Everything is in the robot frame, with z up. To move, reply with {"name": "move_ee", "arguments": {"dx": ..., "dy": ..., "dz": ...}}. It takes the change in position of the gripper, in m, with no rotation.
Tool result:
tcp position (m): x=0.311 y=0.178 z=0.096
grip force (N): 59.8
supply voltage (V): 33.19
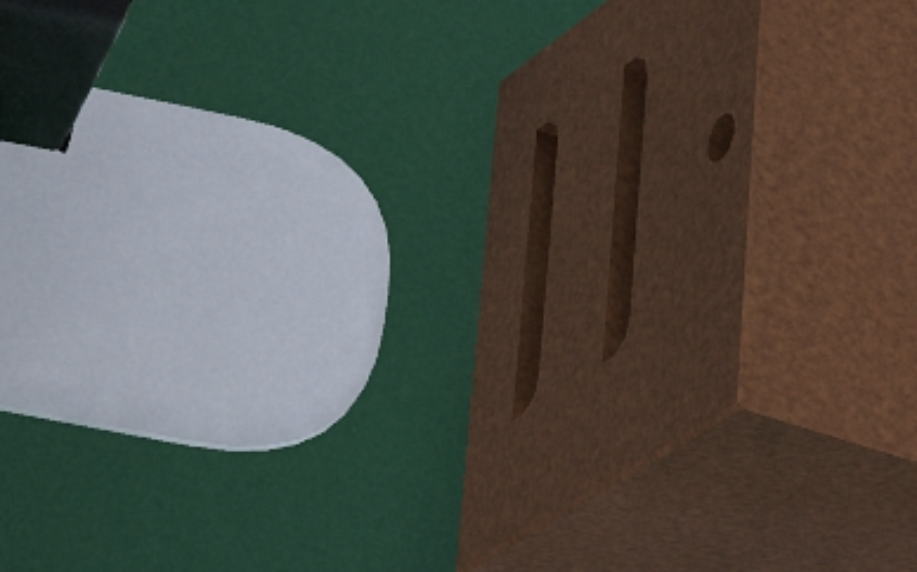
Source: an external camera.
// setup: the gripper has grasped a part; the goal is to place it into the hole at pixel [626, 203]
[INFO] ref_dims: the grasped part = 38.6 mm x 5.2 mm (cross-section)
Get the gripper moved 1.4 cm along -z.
{"name": "move_ee", "arguments": {"dx": 0.000, "dy": 0.000, "dz": -0.014}}
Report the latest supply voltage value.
33.19 V
